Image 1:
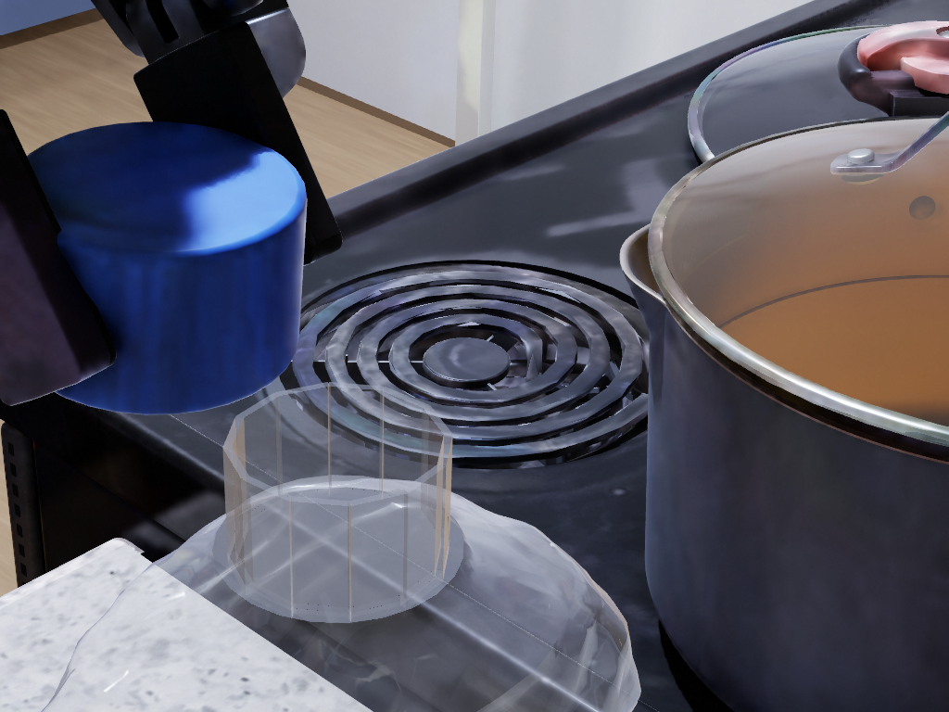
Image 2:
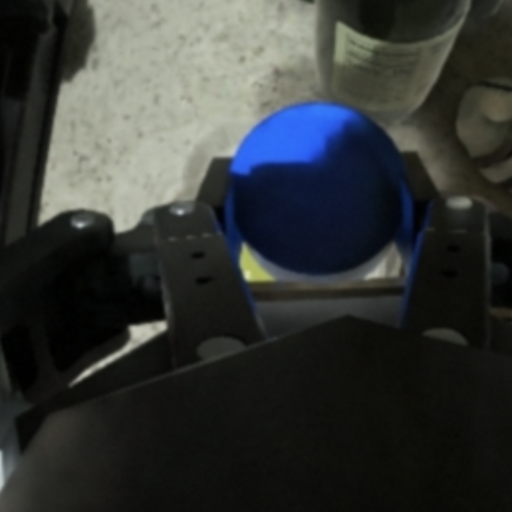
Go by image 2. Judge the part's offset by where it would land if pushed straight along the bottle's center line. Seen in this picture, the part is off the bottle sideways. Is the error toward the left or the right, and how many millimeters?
Toward the right, 23.4 mm

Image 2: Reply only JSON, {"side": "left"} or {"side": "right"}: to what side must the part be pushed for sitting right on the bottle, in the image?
{"side": "left"}

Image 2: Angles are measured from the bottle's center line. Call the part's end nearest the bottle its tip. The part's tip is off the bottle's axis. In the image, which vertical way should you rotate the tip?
Up

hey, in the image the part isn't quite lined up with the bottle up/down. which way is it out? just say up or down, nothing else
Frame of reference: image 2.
down

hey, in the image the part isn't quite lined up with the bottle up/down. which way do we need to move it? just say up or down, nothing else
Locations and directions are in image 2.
up

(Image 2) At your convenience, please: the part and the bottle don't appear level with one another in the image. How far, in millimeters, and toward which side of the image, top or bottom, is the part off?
Toward the bottom, 14.7 mm
